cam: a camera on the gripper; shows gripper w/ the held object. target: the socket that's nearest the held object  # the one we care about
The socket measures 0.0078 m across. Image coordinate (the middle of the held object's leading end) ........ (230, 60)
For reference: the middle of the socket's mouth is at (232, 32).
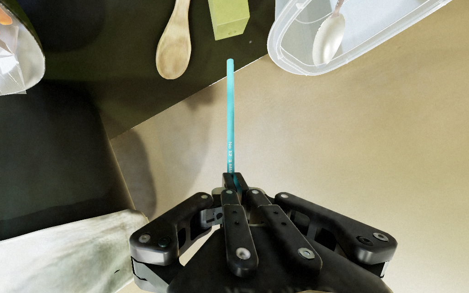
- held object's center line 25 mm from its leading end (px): (230, 82)
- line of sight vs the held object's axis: 54°
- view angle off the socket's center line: 69°
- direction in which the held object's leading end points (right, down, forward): [0.01, -0.99, 0.11]
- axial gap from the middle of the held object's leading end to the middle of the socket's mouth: 24 mm
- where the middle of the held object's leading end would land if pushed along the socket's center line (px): (225, 34)
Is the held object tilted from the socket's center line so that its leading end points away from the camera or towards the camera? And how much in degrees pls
22° away
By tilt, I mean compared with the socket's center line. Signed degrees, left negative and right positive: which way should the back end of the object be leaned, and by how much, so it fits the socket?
+8°
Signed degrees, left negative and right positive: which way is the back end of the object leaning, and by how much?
-8°
